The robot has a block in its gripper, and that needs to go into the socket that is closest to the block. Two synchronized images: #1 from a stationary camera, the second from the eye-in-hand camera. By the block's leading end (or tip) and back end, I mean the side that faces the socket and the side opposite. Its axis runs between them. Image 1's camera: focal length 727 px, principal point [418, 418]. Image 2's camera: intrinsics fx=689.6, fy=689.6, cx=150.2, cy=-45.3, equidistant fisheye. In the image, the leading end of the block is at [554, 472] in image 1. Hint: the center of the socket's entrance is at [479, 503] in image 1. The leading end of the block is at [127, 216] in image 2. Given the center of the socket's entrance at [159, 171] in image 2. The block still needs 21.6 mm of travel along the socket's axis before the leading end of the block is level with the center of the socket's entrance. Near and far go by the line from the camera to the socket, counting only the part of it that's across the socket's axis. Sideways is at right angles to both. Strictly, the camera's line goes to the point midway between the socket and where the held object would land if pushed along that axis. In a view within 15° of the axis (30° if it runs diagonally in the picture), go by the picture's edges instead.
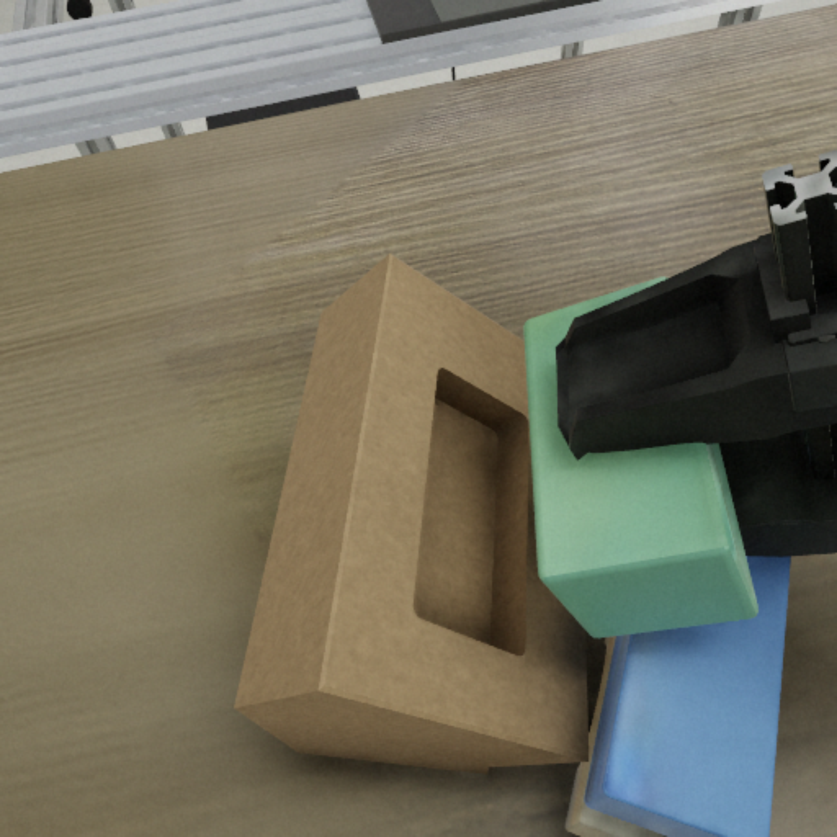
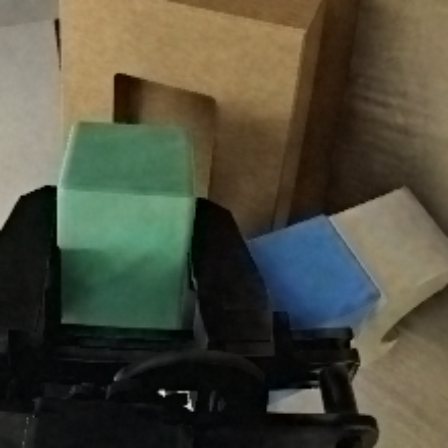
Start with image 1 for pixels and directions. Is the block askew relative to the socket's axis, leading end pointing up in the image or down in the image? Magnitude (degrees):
Up, 10°
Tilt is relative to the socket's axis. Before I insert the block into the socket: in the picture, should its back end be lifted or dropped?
Lifted
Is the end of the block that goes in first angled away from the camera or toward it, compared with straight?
toward
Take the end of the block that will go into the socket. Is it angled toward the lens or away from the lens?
Toward the lens
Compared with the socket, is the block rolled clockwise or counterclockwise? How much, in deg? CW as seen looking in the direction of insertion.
0°
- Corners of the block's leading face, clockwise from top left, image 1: [520, 317], [566, 395], [591, 641], [535, 584]
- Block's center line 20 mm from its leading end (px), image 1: [656, 448]
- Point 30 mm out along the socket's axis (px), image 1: [587, 458]
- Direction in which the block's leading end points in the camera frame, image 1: [-0.88, 0.25, 0.40]
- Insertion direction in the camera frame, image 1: [-0.63, 0.37, 0.68]
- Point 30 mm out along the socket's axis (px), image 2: [113, 235]
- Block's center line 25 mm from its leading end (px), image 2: [122, 279]
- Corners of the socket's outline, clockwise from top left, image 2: [113, 71], [218, 97], [200, 258], [111, 229]
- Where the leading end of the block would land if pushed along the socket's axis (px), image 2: [159, 171]
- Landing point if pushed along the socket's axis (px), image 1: [479, 503]
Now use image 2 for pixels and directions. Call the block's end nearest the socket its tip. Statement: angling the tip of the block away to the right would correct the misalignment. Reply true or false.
true
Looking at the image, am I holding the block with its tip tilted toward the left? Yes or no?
Yes
